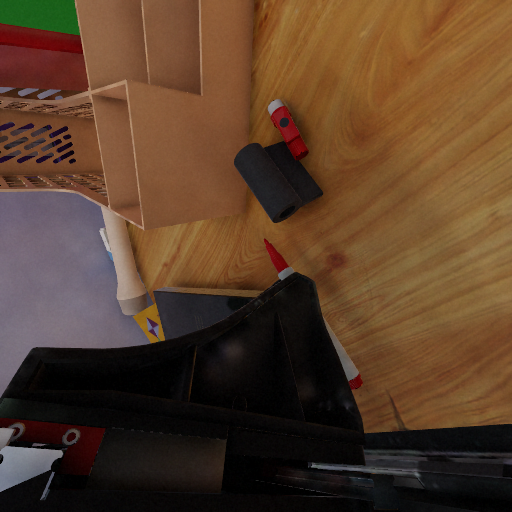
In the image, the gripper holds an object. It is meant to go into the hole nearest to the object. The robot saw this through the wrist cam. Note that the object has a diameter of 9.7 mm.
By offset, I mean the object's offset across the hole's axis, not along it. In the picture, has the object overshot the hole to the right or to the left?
It has overshot to the left.

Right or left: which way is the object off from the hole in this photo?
It's off to the left.

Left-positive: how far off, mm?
21.2 mm

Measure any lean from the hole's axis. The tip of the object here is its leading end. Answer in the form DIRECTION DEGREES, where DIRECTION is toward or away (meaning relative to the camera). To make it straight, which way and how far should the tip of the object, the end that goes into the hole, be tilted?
toward 2

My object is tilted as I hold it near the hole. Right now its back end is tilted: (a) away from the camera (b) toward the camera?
b

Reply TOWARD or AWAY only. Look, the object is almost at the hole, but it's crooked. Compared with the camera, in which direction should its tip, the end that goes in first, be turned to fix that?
TOWARD
